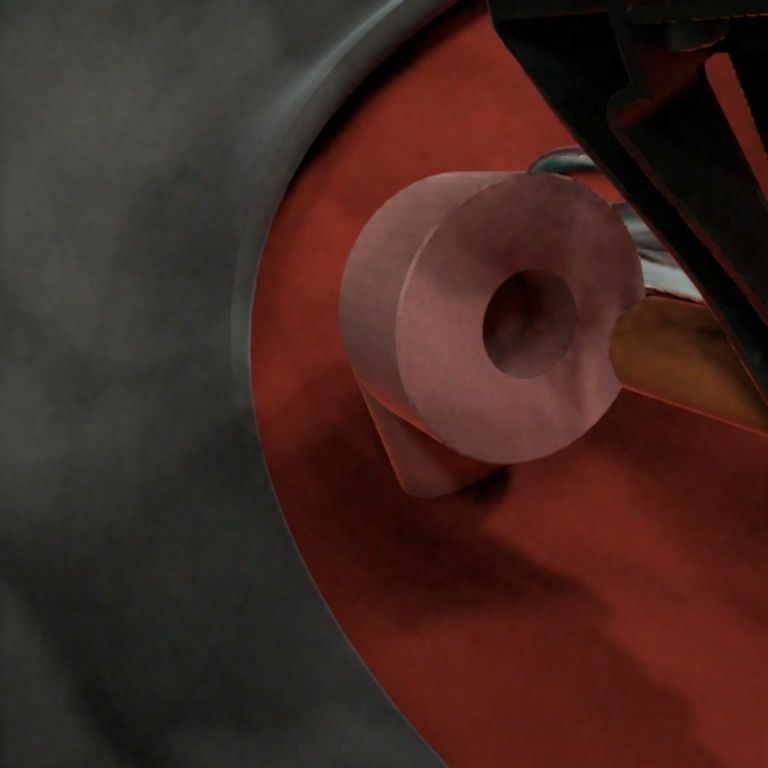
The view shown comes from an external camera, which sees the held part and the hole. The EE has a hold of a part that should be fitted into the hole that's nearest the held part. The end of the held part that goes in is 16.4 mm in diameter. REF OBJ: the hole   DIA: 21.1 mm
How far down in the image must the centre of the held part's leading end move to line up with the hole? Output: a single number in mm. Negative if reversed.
2.1
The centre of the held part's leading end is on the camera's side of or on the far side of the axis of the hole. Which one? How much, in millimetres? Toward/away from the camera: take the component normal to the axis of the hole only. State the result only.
far side, 5.2 mm
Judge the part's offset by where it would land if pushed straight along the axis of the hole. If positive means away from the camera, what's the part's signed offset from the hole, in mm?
+5.2 mm
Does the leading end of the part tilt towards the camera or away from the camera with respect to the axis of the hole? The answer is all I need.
towards
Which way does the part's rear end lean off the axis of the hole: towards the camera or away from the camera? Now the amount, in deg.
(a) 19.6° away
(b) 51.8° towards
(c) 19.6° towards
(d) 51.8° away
a
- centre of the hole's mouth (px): (530, 324)
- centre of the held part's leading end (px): (621, 337)
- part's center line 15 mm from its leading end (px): (704, 360)
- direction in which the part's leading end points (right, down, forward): [-0.67, -0.28, 0.68]
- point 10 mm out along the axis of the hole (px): (562, 333)
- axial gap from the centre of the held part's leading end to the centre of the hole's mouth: 18.6 mm
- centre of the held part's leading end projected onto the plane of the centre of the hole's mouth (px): (555, 319)
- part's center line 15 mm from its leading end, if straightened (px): (686, 354)
